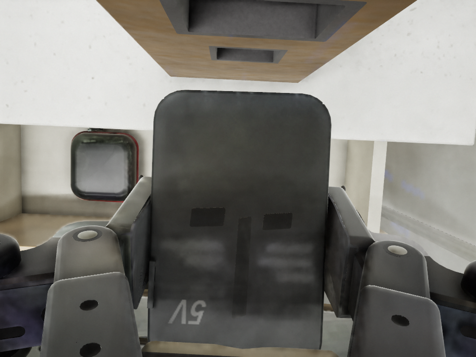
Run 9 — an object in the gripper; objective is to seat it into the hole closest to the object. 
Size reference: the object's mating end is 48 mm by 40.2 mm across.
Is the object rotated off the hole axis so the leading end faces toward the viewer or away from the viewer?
Away

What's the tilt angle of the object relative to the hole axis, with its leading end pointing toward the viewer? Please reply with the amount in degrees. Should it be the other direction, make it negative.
-4

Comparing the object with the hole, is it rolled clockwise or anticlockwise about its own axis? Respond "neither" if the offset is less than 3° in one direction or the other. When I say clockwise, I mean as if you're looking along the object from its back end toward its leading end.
neither

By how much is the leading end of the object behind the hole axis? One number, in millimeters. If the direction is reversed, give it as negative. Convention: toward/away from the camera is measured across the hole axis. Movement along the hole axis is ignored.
-10.4

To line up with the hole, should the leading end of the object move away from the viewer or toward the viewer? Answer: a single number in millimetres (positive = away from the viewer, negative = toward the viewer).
10.4
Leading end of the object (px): (243, 101)
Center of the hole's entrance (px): (255, 20)
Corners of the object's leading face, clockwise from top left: (169, 86), (320, 92), (297, 112), (187, 108)
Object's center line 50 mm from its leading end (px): (237, 259)
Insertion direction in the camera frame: [0.04, -0.99, -0.11]
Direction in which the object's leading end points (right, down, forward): [0.04, -1.00, -0.03]
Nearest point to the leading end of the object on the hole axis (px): (251, 104)
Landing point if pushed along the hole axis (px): (247, 10)
